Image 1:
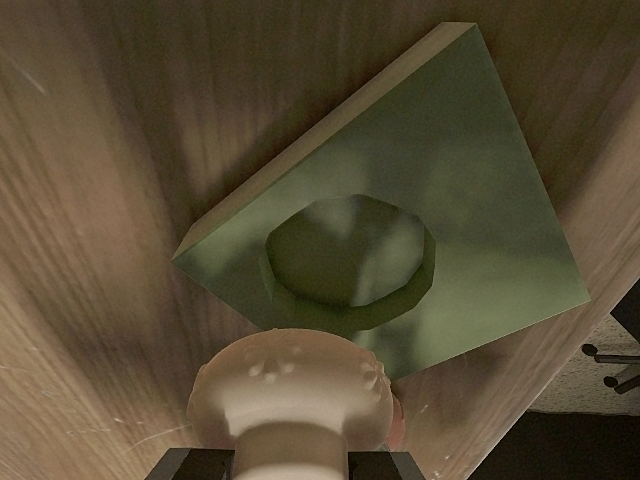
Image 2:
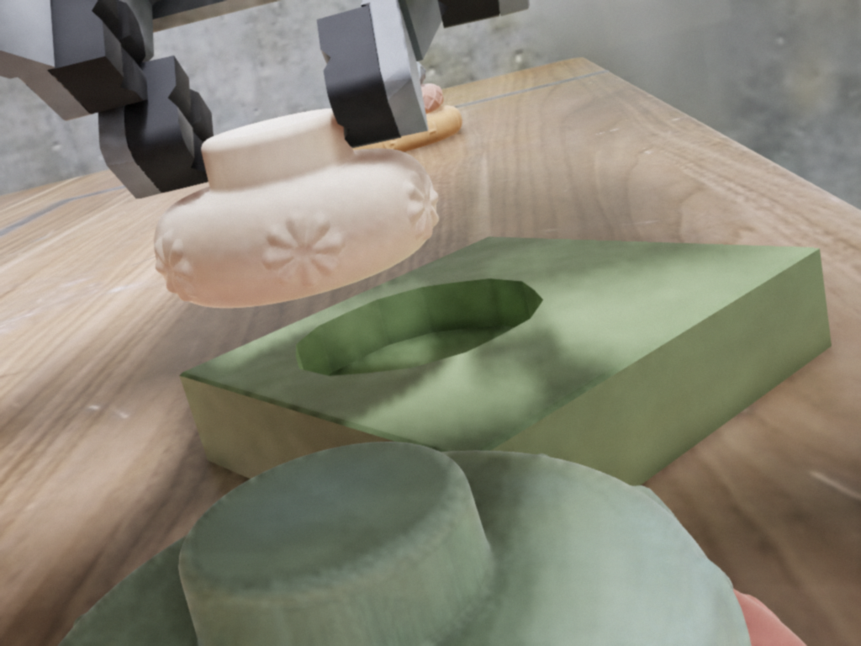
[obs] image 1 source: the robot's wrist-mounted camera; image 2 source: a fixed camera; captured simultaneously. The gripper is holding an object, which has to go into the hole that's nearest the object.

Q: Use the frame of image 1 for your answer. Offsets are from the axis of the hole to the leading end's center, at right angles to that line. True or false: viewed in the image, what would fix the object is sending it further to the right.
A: True
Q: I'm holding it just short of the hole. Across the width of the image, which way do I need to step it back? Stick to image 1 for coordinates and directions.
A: To the right.
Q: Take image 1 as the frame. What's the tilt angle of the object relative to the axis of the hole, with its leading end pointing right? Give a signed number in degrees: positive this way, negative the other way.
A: -1
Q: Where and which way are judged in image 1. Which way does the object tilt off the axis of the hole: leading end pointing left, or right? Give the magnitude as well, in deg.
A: 1° left
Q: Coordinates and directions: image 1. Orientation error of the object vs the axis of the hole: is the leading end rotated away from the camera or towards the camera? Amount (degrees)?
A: 1° towards
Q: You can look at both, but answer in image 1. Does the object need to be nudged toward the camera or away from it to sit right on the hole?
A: Toward it
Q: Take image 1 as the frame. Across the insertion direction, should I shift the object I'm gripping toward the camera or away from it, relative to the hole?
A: I should shift it toward the camera.
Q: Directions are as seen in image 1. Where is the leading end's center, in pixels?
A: [295, 377]
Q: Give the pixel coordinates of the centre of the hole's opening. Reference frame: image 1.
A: [347, 274]
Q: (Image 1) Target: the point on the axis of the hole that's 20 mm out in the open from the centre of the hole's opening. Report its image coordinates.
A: [354, 326]
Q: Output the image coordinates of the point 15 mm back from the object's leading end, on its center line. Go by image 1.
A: [292, 433]
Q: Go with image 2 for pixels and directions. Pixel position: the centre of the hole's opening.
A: [416, 322]
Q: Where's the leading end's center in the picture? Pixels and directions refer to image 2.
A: [309, 268]
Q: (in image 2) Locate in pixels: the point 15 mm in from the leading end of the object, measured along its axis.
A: [288, 190]
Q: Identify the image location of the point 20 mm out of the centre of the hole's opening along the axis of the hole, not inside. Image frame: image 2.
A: [393, 232]
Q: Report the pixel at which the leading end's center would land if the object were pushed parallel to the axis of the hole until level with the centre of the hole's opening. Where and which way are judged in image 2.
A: [338, 372]
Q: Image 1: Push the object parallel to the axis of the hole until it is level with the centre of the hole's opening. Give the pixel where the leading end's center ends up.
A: [298, 319]
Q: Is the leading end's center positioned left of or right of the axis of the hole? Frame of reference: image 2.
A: Left
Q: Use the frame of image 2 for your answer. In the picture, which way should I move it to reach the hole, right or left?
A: right
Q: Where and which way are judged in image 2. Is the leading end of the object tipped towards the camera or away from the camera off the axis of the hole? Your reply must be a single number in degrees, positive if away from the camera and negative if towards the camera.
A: 1
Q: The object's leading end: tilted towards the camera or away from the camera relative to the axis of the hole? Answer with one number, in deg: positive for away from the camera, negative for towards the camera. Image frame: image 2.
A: 1
